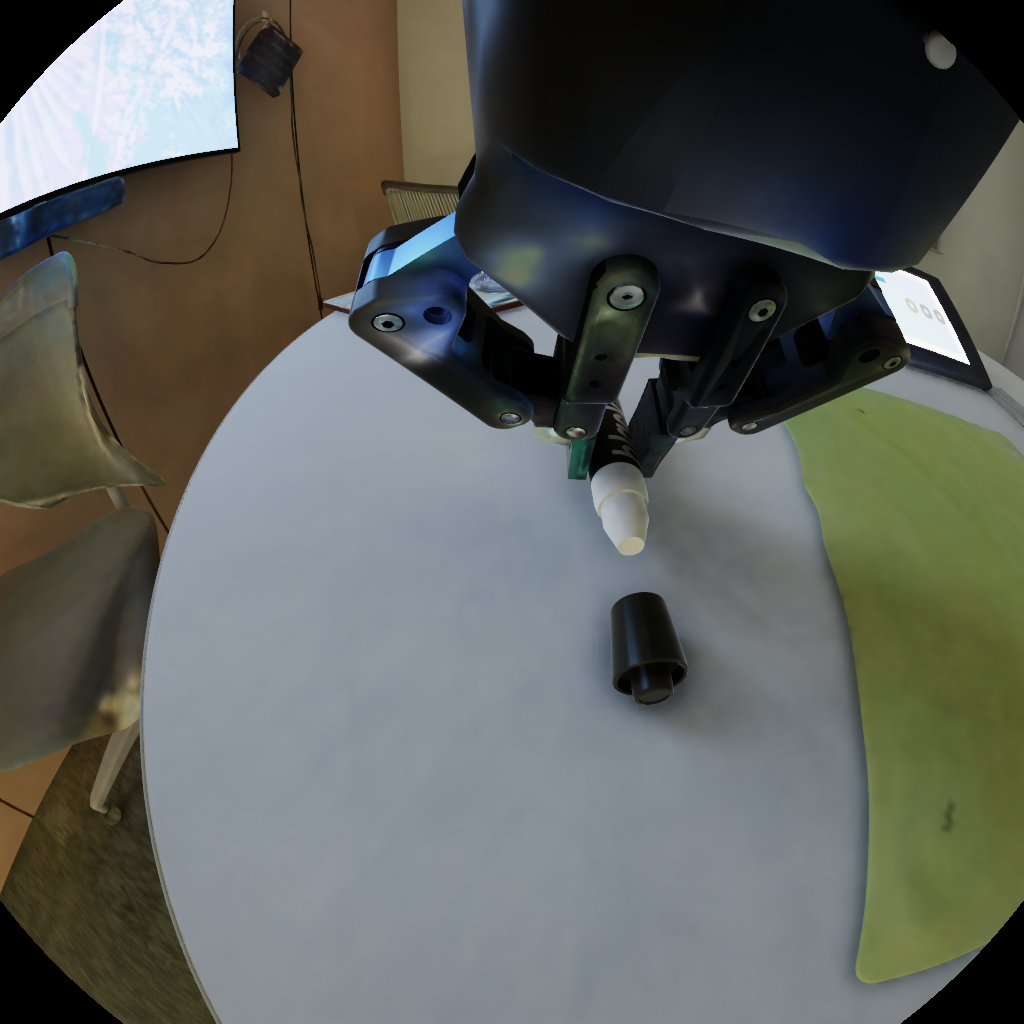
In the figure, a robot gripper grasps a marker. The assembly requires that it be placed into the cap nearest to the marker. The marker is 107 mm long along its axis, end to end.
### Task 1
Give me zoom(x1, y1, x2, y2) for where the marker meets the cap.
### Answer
zoom(540, 490, 750, 700)
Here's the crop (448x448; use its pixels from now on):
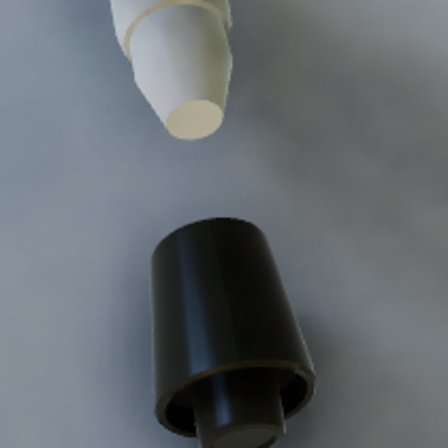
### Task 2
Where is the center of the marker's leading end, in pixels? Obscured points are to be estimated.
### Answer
(194, 120)
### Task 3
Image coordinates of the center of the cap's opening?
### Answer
(209, 254)
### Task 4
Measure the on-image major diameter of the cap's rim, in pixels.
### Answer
109 px
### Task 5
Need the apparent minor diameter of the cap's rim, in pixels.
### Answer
62 px
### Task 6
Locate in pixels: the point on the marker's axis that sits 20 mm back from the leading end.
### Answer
(173, 22)
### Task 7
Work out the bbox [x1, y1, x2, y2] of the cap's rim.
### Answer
[154, 220, 262, 285]
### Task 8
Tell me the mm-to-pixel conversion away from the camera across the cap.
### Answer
4.2
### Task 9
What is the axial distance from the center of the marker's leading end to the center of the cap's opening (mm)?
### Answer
16 mm
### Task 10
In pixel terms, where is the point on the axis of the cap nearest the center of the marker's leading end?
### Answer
(190, 165)
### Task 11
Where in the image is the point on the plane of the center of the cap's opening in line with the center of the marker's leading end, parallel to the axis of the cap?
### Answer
(215, 210)
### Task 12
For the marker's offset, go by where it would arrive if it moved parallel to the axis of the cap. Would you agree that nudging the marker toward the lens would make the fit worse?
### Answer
Yes
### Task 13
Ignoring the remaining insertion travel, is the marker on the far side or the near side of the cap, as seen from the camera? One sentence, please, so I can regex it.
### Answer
It is on the near side.
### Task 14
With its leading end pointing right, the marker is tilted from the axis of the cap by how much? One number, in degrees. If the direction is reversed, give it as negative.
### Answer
-1
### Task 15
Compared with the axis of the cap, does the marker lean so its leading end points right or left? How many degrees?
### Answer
Left, 1°
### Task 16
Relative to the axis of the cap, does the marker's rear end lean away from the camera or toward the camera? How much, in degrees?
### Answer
Toward, 2°
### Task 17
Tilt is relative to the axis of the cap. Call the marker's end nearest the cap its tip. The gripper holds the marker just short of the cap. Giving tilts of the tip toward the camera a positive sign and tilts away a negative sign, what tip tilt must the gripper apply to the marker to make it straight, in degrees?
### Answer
+2°
